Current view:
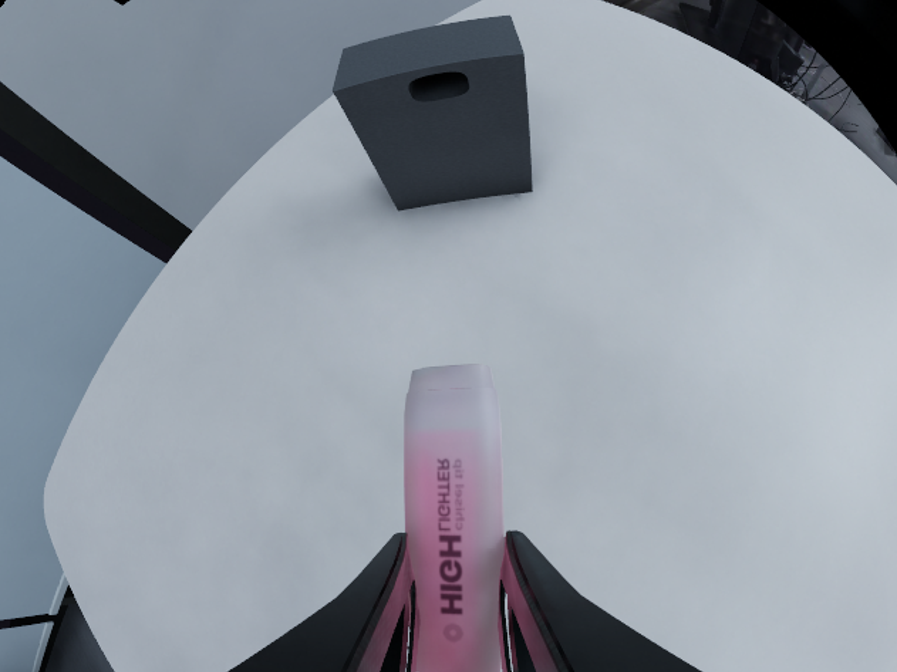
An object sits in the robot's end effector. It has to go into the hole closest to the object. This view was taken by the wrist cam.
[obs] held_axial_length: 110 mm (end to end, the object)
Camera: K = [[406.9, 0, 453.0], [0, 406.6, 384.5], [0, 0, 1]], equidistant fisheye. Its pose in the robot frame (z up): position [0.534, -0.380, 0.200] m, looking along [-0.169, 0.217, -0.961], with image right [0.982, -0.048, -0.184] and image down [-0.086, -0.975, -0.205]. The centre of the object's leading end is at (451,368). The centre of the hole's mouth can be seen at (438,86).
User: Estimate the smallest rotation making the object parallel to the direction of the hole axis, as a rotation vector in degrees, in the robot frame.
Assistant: [-2, 0, 2]

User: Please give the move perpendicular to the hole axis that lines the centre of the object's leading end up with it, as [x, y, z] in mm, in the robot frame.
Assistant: [-1.9, 0.0, -12.9]

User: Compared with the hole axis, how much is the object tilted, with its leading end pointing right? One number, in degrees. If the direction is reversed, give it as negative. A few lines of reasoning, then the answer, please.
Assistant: Leading end at (451,368)
50 mm back along its center line: (455,565)
If it were straight, that would be at (461,566)
The difference has a component of 5.9 px left
At about 4.04 px/mm, that's 5.9 / 4.04 = 1.5 mm
Its tail end leans asin(1.5 / 50) = 2° that way, so its leading end points right
Final answer: +2

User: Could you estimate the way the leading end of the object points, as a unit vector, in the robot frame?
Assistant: [0.04, 1.00, 0.04]

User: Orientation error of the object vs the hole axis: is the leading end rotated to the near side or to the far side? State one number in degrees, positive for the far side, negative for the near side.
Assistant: -2

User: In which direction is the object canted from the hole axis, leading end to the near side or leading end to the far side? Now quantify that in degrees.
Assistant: near side, 2°

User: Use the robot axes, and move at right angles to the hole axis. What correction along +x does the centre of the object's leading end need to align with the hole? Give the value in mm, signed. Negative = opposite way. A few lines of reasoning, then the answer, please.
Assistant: Move right ≈ 0.4 mm, along [0.98, 0.00, -0.17]
Move to the far side ≈ 13.0 mm, along [-0.17, 0.00, -0.98]
x: 0.4 × 0.98 + 13.0 × -0.17 = -1.8 mm
Final answer: -1.8

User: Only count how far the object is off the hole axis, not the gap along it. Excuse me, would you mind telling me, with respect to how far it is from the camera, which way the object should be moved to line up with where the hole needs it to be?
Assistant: Farther from the camera

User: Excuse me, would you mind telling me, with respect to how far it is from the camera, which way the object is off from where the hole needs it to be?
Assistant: Too near the camera

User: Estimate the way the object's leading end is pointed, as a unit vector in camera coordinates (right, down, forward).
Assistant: [-0.02, -0.98, 0.17]

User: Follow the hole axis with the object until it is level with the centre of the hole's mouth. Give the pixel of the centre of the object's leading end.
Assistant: (437,64)

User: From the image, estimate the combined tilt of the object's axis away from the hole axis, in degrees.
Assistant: 3°

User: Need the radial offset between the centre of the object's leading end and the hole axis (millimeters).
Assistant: 13.0 mm
